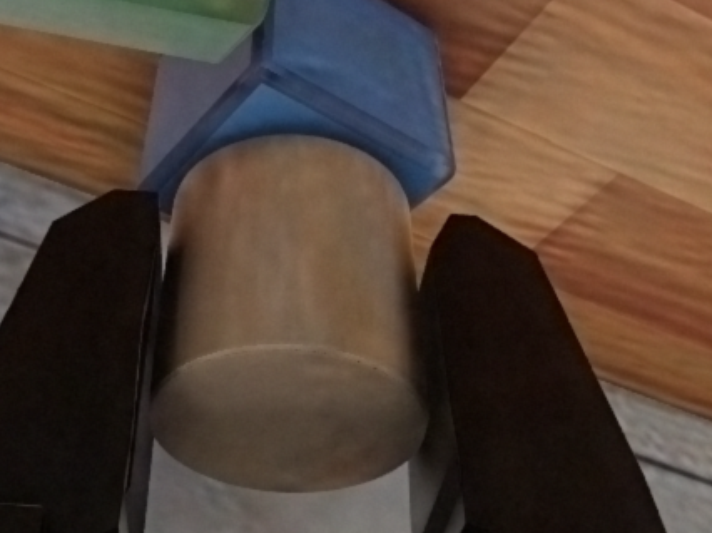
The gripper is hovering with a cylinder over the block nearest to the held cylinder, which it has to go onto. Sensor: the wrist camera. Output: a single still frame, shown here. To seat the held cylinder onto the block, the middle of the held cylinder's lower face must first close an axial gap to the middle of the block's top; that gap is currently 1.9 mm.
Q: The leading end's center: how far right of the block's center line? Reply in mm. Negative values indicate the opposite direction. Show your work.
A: Leading end at [290, 214], block at [292, 190]
Gap along the axis ≈ 1.9 mm
Pushed straight on, it lands at [291, 202]
Its miss has a component of 1.0 px left
Scale that way ≈ 7.97 px/mm
Offset = 1.0 / 7.97 = 0.1 mm
Answer: -0.1
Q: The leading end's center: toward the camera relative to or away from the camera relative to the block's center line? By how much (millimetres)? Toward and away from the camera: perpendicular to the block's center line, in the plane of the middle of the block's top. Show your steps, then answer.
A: Leading end at [290, 214], block at [292, 190]
Gap along the axis ≈ 1.9 mm
Pushed straight on, it lands at [291, 202]
Its miss has a component of 12.5 px away from the camera
Scale that way ≈ 5.33 px/mm
Offset = 12.5 / 5.33 = 2.3 mm
Answer: away, 2.3 mm
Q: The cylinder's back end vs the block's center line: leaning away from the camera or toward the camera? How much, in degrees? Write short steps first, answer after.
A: Leading end at [290, 214]
20 mm back along its center line: [288, 354]
If it were straight, that would be at [287, 354]
The difference has a component of 0.1 px away from the camera
At about 5.15 px/mm, that's 0.1 / 5.15 = 0.0 mm
Its back end leans asin(0.0 / 20) = 0° that way
Answer: 0°
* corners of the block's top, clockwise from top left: [255, 66], [461, 174], [322, 290], [131, 204]
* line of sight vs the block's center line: 48°
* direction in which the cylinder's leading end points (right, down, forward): [0.05, -0.66, 0.75]
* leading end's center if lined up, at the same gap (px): [292, 201]
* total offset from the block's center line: 2.4 mm
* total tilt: 0°
